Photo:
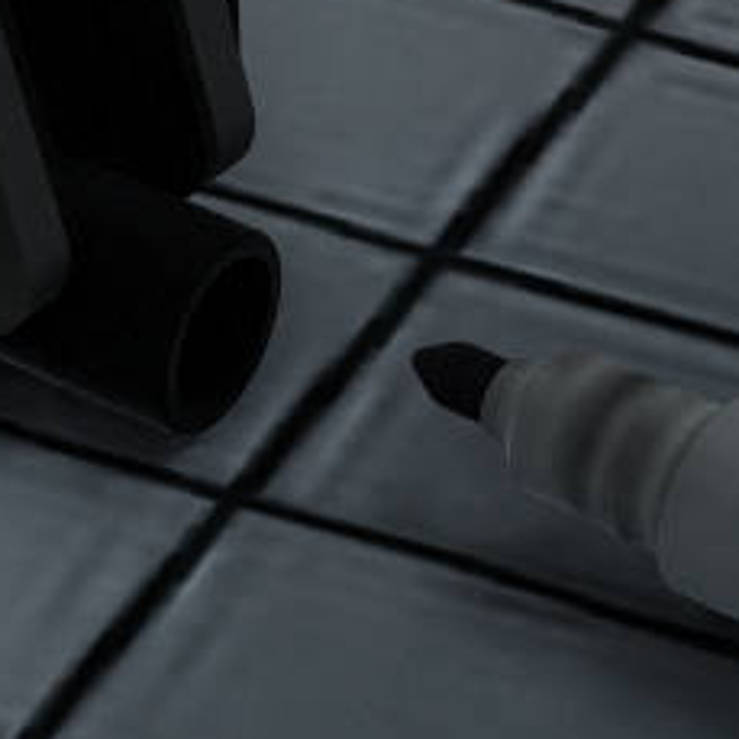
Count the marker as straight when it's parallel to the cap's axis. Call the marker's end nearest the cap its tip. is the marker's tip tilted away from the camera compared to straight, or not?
yes

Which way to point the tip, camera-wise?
Toward the camera.

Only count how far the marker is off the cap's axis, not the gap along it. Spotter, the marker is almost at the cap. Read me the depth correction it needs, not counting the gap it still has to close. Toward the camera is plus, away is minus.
+2.1 mm

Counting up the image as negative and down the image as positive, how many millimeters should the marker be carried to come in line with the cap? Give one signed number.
+3.8 mm

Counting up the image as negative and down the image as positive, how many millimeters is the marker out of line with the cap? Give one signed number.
-3.8 mm

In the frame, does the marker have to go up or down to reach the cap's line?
It has to go down in the frame.
